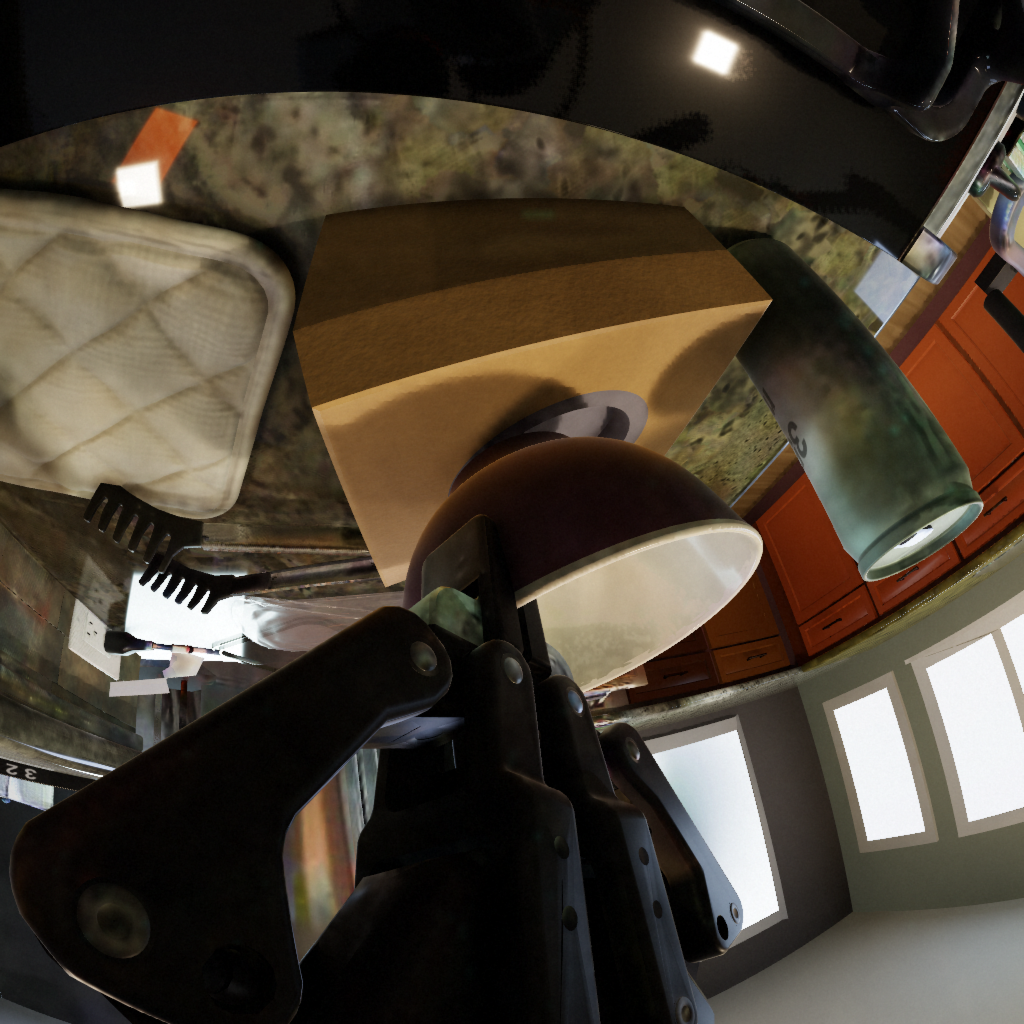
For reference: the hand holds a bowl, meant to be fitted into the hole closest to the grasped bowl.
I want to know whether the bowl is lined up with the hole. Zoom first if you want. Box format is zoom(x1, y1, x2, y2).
zoom(220, 250, 680, 710)
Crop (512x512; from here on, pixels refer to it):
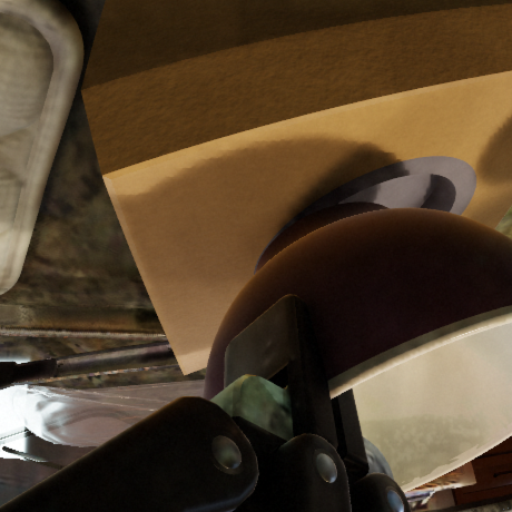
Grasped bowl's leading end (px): (332, 261)
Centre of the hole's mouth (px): (369, 236)
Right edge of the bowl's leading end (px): (404, 224)
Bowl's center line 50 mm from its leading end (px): (397, 395)
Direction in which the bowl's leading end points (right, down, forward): [-0.35, -0.76, 0.54]
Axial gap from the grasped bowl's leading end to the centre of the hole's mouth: 8.9 mm
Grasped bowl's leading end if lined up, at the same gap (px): (380, 257)
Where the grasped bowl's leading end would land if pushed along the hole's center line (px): (321, 238)

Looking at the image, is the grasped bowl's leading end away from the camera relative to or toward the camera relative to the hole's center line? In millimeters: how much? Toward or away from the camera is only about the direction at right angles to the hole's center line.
Toward, 17.4 mm

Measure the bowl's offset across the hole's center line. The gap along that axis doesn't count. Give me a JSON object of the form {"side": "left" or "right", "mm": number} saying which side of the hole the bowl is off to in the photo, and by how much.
{"side": "left", "mm": 14.9}

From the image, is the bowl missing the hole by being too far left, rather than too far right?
Yes

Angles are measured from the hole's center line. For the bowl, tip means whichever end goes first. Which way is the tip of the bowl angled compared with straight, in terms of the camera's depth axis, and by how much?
Away from the camera, 13°
